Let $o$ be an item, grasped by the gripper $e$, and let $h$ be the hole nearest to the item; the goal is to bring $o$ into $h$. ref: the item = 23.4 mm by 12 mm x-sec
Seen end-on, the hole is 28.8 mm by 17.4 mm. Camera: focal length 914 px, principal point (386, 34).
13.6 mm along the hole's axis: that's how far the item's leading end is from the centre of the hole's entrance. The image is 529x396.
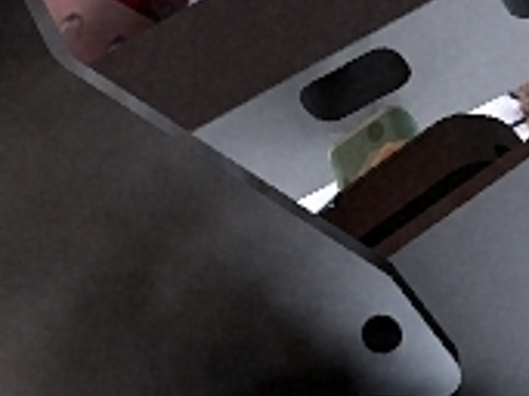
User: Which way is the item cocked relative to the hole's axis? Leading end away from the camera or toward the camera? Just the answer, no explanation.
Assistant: away

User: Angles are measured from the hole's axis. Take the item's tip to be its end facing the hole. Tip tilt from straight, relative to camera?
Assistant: 12° away from the camera.

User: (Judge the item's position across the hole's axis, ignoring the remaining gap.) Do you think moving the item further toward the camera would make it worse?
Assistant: No

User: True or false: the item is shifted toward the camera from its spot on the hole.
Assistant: False

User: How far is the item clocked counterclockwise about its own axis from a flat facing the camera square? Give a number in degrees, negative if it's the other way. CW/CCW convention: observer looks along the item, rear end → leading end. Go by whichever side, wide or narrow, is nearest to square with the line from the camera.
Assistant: 19

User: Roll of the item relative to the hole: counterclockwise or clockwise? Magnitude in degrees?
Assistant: counterclockwise, 4°

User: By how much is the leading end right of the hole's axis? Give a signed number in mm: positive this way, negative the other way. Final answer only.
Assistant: 0.4

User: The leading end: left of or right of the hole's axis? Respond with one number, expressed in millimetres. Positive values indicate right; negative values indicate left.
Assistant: 0.4
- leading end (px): (371, 137)
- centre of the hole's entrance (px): (355, 85)
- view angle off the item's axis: 40°
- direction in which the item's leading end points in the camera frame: [-0.24, -0.51, 0.83]
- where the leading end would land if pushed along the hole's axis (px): (360, 97)
